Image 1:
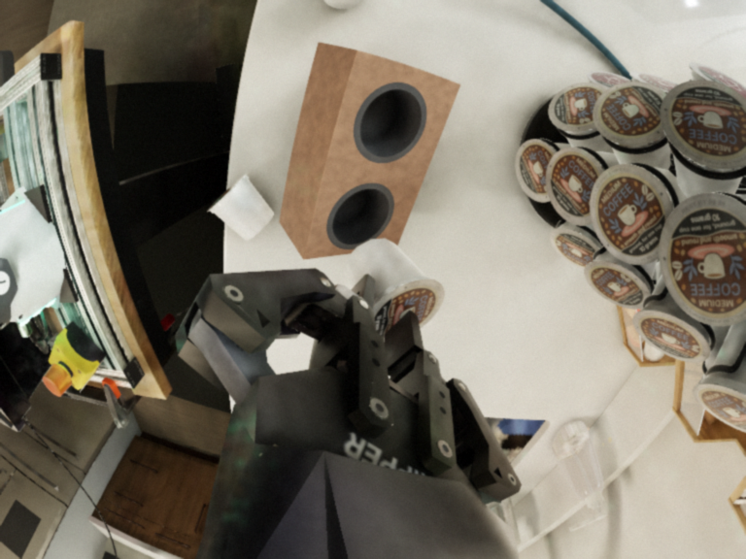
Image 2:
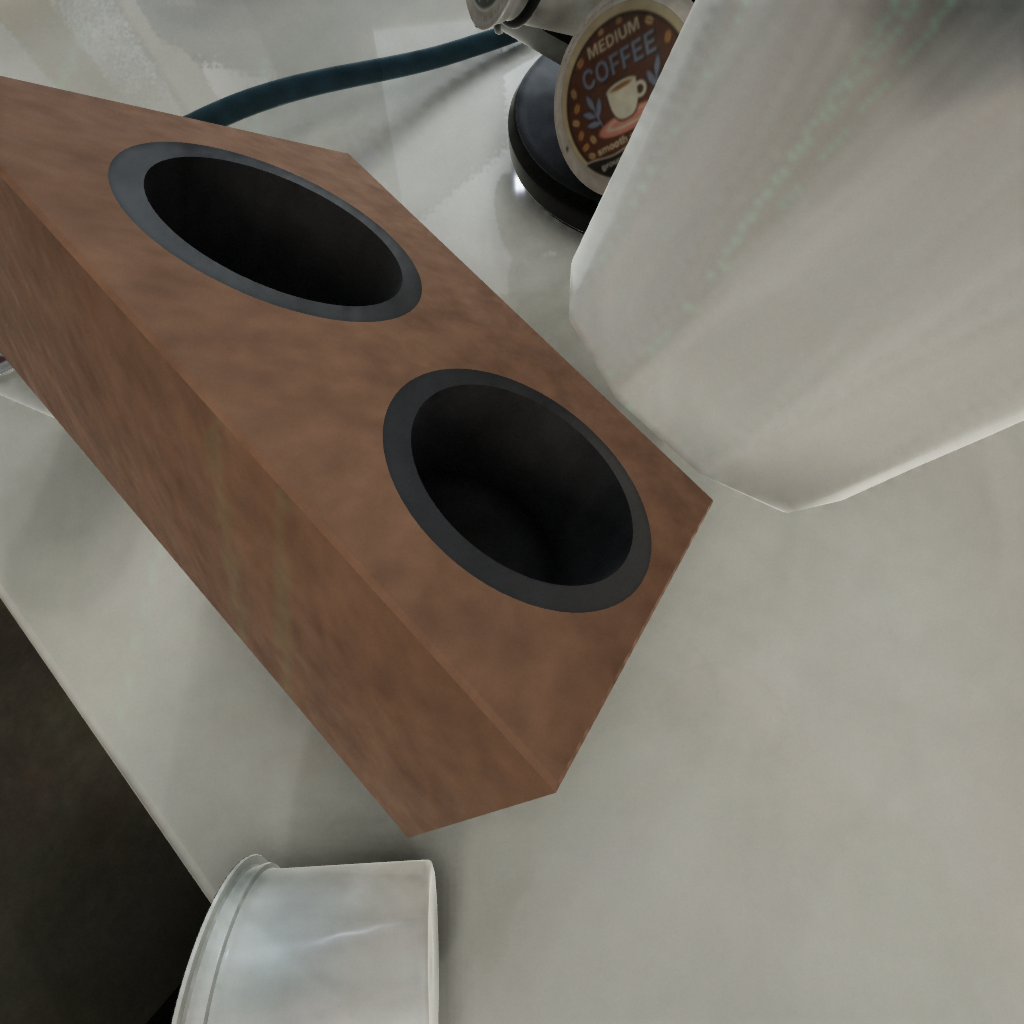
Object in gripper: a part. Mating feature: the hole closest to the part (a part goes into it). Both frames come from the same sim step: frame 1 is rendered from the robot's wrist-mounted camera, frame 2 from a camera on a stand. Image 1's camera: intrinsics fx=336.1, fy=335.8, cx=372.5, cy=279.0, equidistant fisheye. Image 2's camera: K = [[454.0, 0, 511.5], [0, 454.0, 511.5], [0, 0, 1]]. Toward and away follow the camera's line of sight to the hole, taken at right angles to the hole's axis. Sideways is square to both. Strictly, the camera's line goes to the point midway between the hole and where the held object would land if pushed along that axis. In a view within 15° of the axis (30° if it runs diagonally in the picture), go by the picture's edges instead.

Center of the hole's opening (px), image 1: x=361, y=217
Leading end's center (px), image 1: x=371, y=261
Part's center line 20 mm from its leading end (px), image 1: x=385, y=282
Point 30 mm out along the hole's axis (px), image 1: x=385, y=242
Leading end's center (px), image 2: x=707, y=371
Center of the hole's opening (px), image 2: x=532, y=473
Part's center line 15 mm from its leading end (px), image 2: x=839, y=240
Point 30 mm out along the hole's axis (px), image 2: x=643, y=335
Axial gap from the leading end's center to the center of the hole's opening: 35 mm
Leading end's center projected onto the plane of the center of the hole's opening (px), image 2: x=541, y=541
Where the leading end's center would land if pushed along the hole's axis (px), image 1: x=344, y=230
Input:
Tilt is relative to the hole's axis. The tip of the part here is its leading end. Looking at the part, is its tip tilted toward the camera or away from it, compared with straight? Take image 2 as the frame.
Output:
away
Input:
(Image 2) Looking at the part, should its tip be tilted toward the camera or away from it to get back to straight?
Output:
toward
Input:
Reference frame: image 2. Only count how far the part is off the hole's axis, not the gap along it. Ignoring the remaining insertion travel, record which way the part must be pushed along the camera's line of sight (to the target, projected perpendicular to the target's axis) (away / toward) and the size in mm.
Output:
Away, 12 mm
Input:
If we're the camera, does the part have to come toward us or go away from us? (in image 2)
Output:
away from us
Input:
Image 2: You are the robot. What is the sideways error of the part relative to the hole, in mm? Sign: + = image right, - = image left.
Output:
+9 mm
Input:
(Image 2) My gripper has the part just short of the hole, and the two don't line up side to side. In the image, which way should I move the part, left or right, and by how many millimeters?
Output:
Left, 9 mm
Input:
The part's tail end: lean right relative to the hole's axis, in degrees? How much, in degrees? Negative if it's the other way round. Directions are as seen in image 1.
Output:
-5
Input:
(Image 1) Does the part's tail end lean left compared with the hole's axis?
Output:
Yes
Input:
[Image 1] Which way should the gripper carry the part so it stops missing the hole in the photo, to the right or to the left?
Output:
It should carry it to the right.
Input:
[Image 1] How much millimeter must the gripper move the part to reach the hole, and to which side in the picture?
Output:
15 mm to the right
